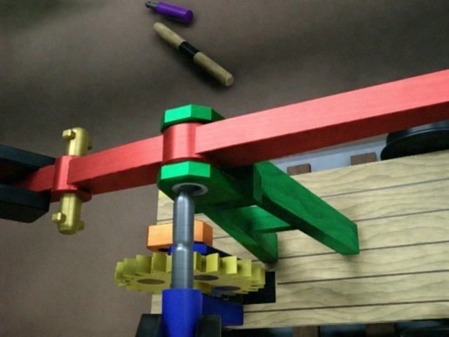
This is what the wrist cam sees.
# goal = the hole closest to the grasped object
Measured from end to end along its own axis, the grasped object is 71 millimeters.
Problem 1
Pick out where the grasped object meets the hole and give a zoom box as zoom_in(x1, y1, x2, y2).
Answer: zoom_in(130, 150, 270, 290)
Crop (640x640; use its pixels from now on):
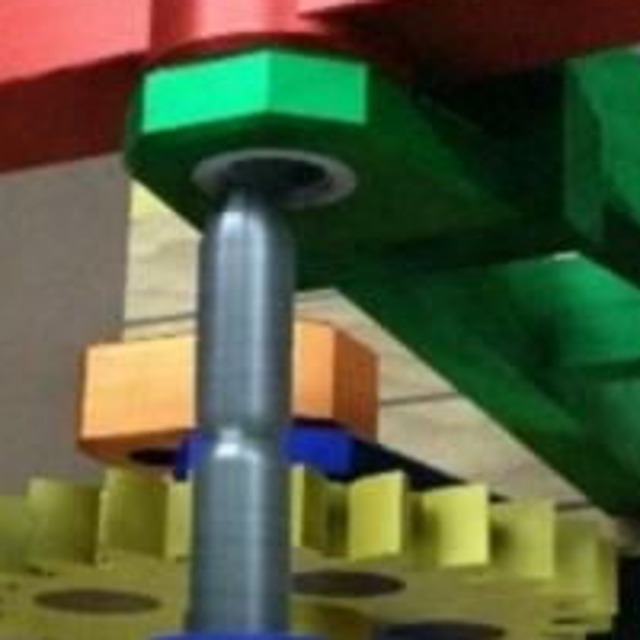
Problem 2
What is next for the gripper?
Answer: Tilt the grasped object's tail end 6° toward the camera, pivoting on its leading end. Move the grasped object 1.9 mm right. Then slide it straight in.
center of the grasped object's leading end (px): (247, 195)
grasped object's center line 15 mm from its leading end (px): (243, 401)
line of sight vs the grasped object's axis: 76°
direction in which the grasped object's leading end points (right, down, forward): [0.00, -0.96, 0.29]
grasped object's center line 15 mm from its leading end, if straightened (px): (239, 396)
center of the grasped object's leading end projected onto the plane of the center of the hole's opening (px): (248, 178)
